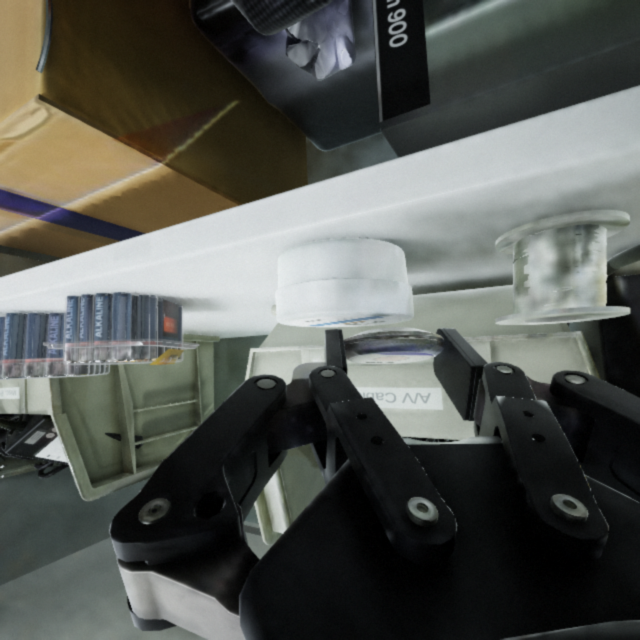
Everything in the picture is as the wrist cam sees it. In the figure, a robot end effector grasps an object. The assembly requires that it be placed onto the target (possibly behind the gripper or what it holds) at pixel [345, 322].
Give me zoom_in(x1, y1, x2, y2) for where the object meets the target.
zoom_in(220, 160, 590, 530)
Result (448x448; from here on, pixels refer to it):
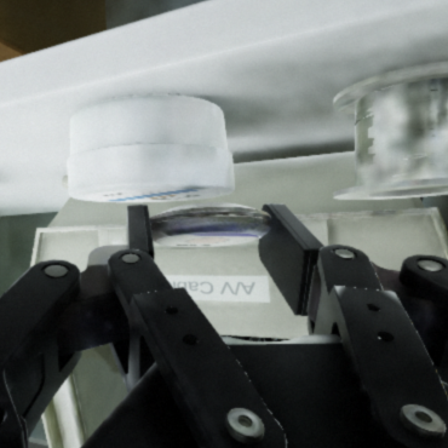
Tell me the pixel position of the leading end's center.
[205, 210]
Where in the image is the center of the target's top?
[151, 196]
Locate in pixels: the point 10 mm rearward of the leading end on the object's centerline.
[206, 238]
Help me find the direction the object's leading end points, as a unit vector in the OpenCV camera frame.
[-0.02, -0.97, 0.25]
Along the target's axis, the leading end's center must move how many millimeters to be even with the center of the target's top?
5.8 mm
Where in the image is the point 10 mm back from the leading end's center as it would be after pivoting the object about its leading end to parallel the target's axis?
[206, 239]
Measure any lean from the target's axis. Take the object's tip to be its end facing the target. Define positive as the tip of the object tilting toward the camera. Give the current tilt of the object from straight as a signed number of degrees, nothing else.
-8
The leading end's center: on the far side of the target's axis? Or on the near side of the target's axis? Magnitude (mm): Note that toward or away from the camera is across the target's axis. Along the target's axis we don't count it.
Unclear from this view: somewhere between 6.0 mm to the near side and 10.0 mm to the far side. A closer look or another angle would help.
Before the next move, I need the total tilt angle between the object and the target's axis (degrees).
8°
